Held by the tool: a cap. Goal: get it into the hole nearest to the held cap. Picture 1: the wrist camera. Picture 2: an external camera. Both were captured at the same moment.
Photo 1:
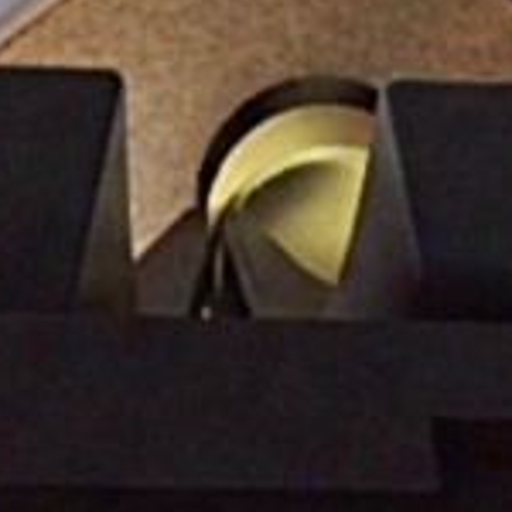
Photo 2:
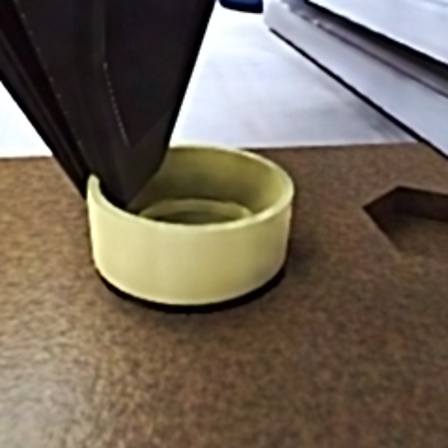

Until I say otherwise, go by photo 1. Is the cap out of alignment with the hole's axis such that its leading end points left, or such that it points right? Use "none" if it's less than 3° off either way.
none
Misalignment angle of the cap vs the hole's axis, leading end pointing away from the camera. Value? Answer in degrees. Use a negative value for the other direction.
2
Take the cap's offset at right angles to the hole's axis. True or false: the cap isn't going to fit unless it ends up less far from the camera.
True
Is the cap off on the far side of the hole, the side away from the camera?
Yes
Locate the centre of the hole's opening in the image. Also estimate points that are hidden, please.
(320, 198)
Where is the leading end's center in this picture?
(324, 219)
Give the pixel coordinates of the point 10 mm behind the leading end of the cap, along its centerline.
(329, 261)
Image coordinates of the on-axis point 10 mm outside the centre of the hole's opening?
(325, 241)
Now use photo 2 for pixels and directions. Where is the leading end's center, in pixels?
(194, 248)
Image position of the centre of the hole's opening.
(198, 247)
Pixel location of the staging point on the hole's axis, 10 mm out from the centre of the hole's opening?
(198, 198)
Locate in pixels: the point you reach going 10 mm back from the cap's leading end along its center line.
(195, 196)
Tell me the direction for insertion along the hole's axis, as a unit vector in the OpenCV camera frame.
[-0.12, 0.87, 0.48]
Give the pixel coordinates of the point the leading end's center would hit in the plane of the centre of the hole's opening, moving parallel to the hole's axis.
(194, 254)
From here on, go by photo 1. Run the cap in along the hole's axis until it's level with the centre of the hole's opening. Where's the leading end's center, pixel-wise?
(323, 213)
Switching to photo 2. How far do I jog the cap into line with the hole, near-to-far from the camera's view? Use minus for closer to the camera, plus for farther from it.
+2.1 mm
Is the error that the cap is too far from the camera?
No
